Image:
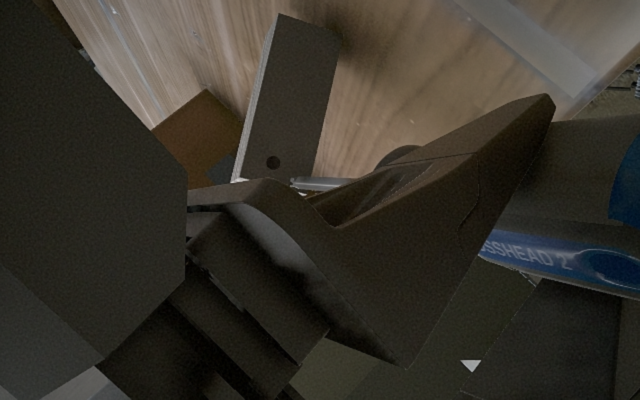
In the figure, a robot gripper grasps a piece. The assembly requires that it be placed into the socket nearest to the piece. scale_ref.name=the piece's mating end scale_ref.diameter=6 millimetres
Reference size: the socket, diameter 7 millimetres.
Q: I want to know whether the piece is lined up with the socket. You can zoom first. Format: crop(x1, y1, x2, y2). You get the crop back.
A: crop(240, 120, 340, 220)
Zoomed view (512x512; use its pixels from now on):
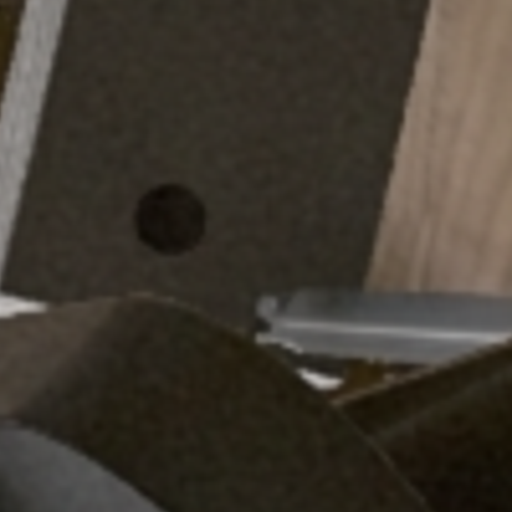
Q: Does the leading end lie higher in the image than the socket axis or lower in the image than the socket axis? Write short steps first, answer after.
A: Leading end at [263, 317], socket at [170, 219]
Gap along the axis ≈ 5.1 mm
Pushed straight in, it lands at [252, 320]
Its miss has a component of 99.6 px down in the image
Scale that way ≈ 10.44 px/mm
Offset = 99.6 / 10.44 = 9.5 mm
Answer: lower
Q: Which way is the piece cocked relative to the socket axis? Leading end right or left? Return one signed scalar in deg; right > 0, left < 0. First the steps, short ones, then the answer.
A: Leading end at [263, 317]
50 mm back along its center line: [474, 333]
If it were straight, that would be at [402, 272]
The difference has a component of 73.4 px right
At about 12.25 px/mm, that's 73.4 / 12.25 = 6.0 mm
Its tail end leans asin(6.0 / 50) = 7° that way, so its leading end points left
Answer: -7
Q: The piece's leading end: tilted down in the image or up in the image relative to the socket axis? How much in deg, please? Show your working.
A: Leading end at [263, 317]
50 mm back along its center line: [474, 333]
If it were straight, that would be at [402, 272]
The difference has a component of 58.6 px down in the image
At about 12.7 px/mm, that's 58.6 / 12.7 = 4.6 mm
Its tail end leans asin(4.6 / 50) = 5° that way, so its leading end points up in the image
Answer: up, 5 degrees
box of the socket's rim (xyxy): [134, 182, 206, 255]
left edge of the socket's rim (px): [133, 218]
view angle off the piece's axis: 19 degrees
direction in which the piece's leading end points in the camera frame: [-0.38, -0.05, 0.92]
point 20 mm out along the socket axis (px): [212, 196]
